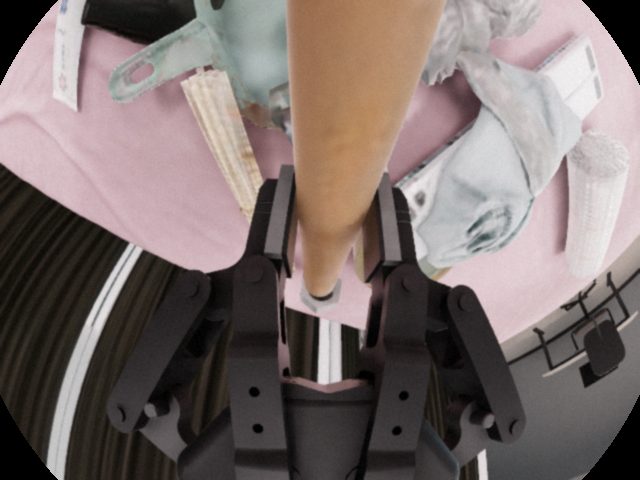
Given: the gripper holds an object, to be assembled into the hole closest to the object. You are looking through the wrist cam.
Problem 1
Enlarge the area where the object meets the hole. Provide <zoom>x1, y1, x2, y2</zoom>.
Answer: <zoom>270, 220, 380, 330</zoom>
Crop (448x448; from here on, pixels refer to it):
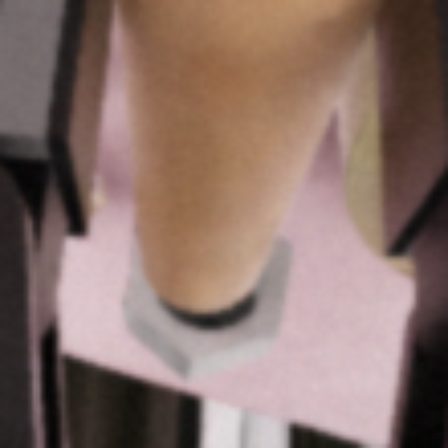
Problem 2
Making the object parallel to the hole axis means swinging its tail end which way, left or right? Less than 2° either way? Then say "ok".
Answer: ok
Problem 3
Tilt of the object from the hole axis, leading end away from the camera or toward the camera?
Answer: Away
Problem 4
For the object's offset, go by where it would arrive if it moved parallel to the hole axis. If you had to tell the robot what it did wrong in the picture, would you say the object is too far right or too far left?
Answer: I'd say it's too far left.
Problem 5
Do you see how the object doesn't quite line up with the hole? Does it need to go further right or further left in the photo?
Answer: It needs to go further right.
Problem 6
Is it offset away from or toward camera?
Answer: Toward
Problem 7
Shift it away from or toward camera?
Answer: Away
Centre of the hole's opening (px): [209, 274]
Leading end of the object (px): [201, 253]
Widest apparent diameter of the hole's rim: 115 px
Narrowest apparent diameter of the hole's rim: 109 px
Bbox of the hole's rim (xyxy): [152, 220, 266, 329]
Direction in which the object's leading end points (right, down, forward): [-0.04, 0.39, 0.92]
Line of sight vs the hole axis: 15°
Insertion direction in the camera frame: [-0.06, 0.44, 0.90]
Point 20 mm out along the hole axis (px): [215, 251]
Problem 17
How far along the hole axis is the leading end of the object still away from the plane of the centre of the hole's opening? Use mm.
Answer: Hard to tell from this far: about 6 to 31 mm. A closer look would help.
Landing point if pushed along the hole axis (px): [196, 280]
